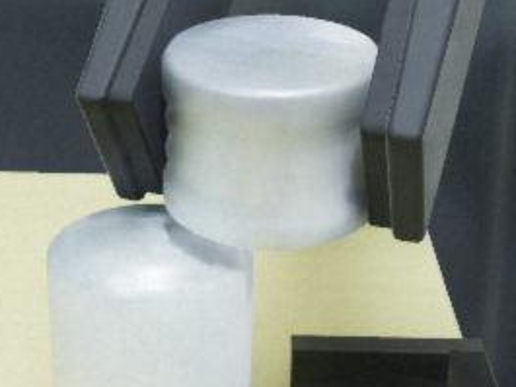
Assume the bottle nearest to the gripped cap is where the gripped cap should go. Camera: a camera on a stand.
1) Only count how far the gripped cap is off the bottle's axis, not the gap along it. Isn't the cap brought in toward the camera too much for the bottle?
No
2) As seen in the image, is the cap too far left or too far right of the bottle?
Too far right
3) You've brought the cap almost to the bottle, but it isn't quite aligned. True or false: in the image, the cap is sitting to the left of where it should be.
False
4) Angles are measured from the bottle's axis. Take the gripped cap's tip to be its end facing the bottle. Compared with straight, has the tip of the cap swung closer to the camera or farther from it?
farther
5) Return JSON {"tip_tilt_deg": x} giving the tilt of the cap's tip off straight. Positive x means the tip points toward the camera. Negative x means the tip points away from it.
{"tip_tilt_deg": -1.5}
